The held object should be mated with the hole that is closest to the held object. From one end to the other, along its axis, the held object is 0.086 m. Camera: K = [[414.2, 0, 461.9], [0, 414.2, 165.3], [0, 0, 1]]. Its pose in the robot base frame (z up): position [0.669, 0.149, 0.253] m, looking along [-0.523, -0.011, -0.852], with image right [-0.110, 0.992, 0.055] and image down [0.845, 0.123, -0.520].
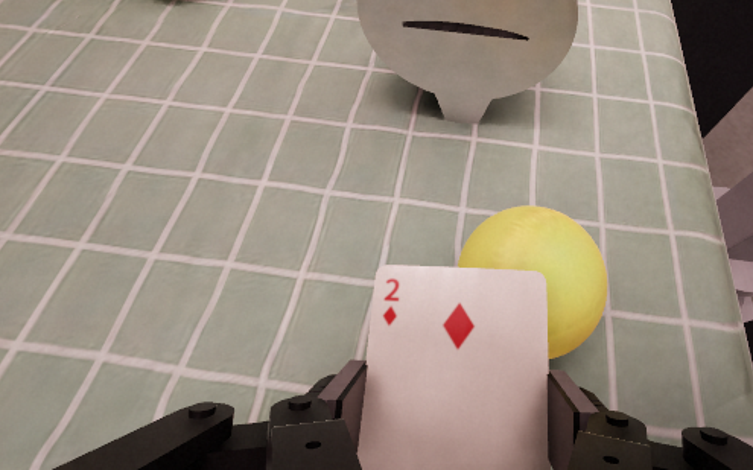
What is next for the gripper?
Tilt the held object's tail end 5 degrees left and 12 degrees to the near side, pivoting on its leading end. Shift the held object 0.0110 m left. Then guide it straight in.
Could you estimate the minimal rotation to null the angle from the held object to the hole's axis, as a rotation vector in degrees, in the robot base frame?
[0, -12, -5]
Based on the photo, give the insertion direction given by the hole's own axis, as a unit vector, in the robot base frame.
[-1.00, 0.00, 0.00]
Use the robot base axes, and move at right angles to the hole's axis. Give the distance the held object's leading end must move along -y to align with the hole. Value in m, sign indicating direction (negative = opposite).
0.0110
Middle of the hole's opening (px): (465, 28)
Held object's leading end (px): (461, 267)
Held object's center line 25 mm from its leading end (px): (457, 349)
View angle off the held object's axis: 84 degrees
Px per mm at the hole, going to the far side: 1.7
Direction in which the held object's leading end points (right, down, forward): [0.04, -0.94, 0.34]
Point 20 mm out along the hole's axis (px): (460, 58)
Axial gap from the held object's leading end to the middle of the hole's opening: 0.1145 m
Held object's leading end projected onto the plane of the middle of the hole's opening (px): (488, 33)
